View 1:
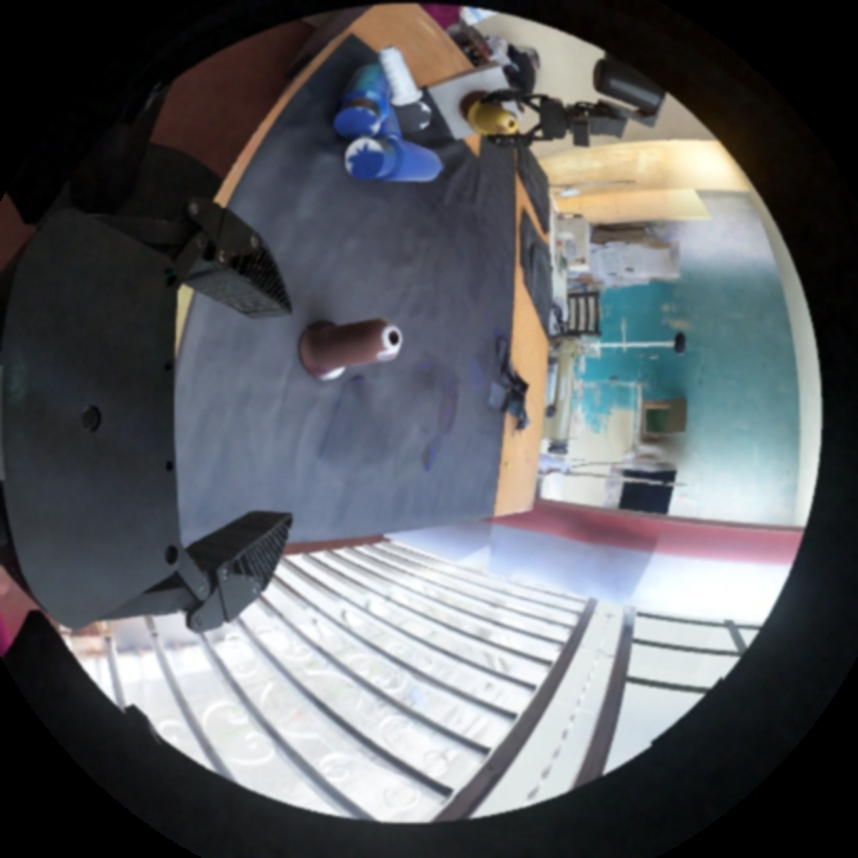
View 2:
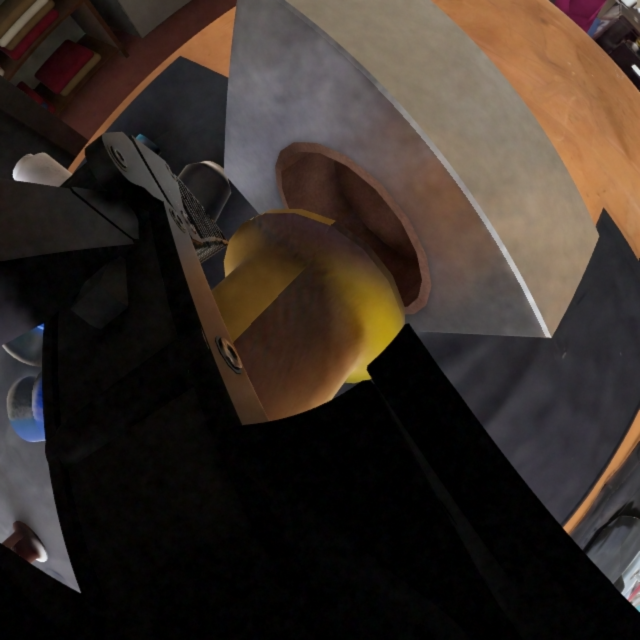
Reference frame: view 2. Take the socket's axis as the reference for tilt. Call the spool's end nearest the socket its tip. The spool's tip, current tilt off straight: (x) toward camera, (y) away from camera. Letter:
y
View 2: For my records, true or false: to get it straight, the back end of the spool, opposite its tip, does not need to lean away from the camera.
False
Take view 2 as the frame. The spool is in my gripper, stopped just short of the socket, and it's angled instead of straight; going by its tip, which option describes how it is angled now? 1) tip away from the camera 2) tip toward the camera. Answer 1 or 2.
1
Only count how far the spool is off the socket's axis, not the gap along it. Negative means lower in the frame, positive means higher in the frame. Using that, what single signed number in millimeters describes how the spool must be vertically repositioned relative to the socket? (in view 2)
+11.9 mm
